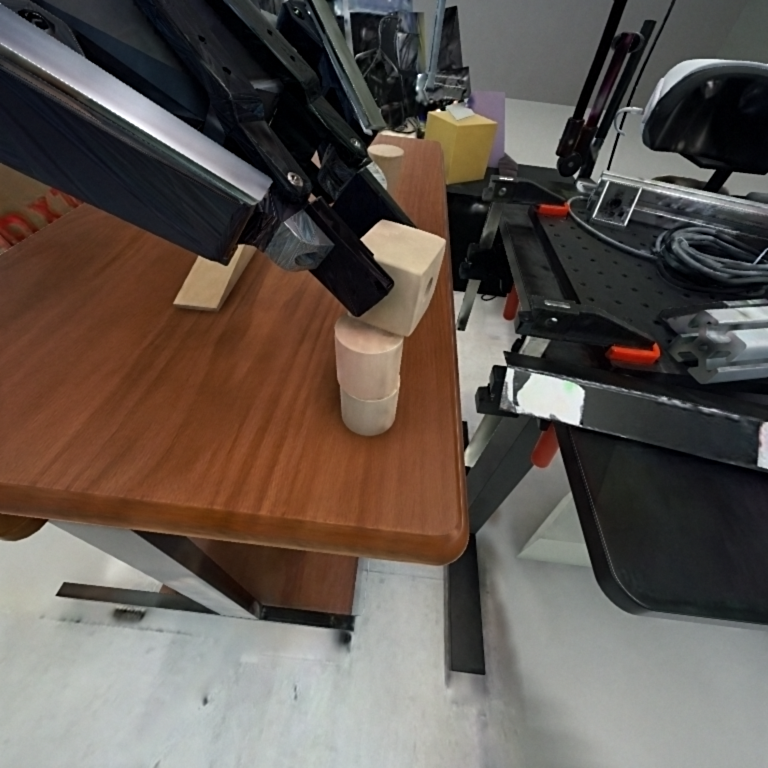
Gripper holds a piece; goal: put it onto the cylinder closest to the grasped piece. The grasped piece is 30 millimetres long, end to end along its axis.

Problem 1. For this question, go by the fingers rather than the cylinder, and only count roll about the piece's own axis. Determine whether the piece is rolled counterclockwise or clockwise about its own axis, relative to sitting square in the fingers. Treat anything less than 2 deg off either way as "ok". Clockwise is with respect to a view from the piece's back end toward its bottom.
ok

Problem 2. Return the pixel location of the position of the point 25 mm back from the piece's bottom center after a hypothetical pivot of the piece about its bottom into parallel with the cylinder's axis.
x=396, y=254

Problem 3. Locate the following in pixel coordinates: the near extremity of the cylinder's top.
x=366, y=353

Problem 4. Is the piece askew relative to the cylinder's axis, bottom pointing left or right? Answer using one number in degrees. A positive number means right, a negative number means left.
-2

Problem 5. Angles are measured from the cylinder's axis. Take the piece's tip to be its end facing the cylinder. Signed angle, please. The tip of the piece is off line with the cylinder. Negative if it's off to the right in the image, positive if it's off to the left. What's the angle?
2°

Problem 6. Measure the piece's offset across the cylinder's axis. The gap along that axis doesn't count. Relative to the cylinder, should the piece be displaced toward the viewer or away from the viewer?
Toward the viewer

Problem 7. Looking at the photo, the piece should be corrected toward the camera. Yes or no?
Yes

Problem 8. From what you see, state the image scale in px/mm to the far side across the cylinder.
1.6

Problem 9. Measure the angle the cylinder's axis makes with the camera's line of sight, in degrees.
50 deg

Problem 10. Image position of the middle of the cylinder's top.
x=369, y=328

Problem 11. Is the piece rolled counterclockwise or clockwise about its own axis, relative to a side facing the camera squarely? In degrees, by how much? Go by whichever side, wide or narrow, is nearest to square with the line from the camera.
Clockwise, 17 deg

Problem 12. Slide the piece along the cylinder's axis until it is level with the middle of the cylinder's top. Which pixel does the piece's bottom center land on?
x=390, y=312

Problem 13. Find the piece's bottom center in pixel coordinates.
x=390, y=308

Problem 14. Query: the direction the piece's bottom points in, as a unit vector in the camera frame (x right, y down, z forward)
[-0.11, 0.64, 0.76]
